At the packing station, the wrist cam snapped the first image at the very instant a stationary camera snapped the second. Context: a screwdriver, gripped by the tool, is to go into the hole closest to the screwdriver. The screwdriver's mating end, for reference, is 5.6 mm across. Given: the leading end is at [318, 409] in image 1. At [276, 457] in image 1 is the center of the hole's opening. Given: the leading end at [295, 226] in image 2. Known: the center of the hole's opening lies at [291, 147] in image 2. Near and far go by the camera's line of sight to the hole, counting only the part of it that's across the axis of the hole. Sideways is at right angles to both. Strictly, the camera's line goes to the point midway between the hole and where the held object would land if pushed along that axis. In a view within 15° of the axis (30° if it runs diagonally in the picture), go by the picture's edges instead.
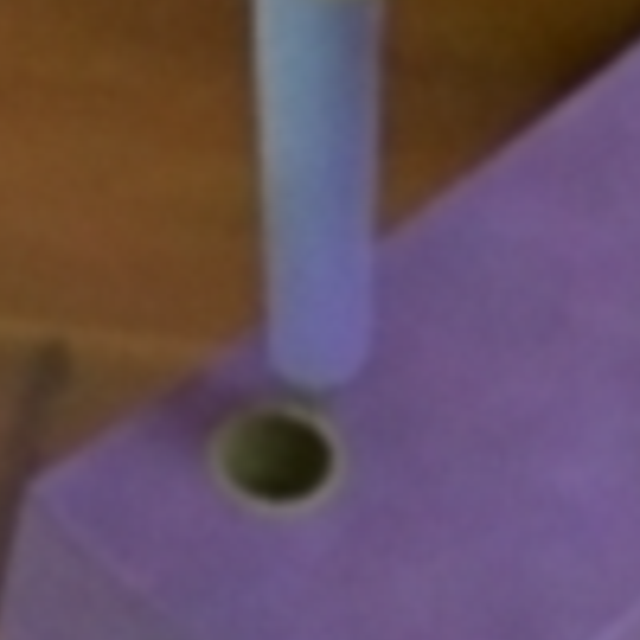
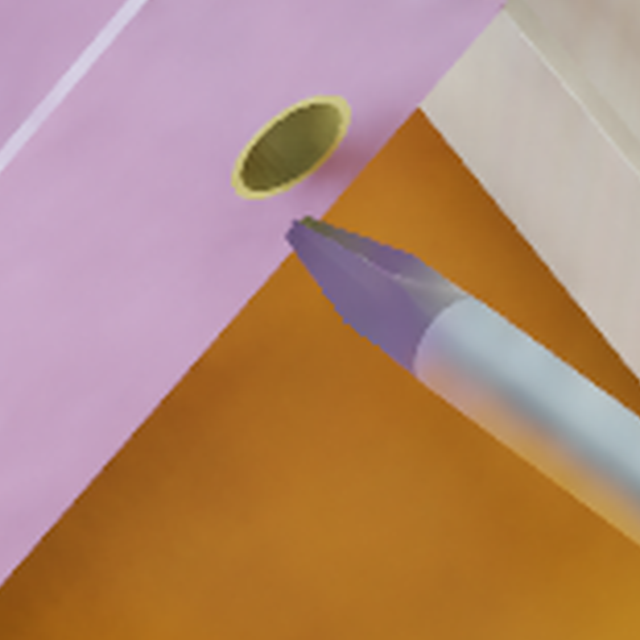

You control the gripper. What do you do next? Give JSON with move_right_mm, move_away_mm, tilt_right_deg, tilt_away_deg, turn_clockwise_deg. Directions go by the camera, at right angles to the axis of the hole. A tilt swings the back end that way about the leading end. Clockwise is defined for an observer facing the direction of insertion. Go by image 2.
{"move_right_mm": 2.6, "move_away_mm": -0.9, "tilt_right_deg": -12, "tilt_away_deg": 7, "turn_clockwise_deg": 0}
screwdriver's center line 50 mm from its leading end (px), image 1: [319, 111]
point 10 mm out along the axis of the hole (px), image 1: [300, 385]
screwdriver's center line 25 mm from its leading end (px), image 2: [599, 451]
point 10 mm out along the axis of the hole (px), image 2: [389, 268]
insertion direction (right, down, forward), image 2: [-0.55, -0.69, 0.47]
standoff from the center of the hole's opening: 4 mm
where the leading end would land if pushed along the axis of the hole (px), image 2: [260, 182]
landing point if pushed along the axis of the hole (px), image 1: [310, 434]
